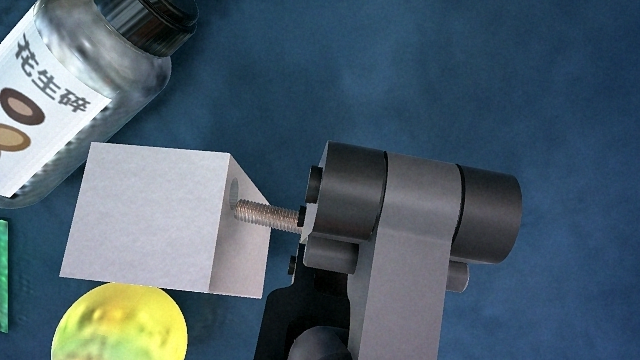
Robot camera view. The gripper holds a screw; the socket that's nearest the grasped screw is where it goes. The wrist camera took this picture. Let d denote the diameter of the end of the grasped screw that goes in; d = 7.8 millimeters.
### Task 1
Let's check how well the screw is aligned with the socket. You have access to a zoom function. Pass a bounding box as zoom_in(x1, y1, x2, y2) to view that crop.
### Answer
zoom_in(190, 160, 300, 270)
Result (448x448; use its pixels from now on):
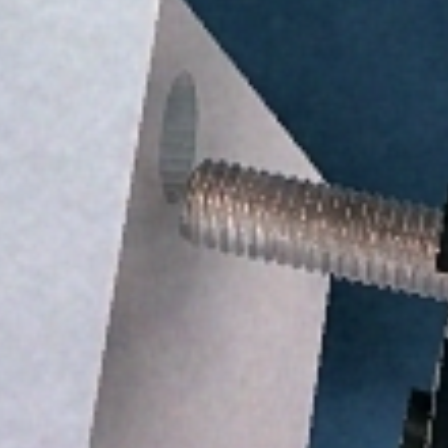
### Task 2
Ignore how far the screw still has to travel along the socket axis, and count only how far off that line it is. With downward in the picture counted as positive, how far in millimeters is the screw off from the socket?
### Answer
+5.3 mm
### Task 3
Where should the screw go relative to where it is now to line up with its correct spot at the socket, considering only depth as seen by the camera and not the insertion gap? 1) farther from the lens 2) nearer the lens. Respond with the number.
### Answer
1
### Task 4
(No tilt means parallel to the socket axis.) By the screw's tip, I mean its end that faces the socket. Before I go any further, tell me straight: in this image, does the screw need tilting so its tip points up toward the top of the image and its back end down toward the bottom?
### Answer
No
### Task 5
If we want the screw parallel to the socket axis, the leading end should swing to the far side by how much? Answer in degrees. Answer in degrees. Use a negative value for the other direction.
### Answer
4
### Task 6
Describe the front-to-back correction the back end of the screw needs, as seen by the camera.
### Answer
Leaning toward the camera
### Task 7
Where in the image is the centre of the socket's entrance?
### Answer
(179, 137)
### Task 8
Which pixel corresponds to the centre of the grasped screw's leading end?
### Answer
(189, 199)
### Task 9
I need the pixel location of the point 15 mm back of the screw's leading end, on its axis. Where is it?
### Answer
(360, 236)
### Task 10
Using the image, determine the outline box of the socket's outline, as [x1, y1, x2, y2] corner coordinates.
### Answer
[159, 70, 197, 204]
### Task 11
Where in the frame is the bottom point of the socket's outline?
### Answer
(172, 205)
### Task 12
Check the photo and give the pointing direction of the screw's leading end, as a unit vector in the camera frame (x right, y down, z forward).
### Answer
[-0.98, -0.21, 0.02]
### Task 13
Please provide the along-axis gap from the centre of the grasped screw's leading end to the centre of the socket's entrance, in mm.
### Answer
3.0
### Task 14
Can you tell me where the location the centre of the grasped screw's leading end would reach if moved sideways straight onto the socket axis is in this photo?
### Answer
(212, 140)
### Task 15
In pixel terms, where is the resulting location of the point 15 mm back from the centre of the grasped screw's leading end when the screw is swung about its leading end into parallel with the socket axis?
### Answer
(362, 215)
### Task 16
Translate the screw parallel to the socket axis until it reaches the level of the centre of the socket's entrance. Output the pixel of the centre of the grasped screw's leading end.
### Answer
(155, 196)
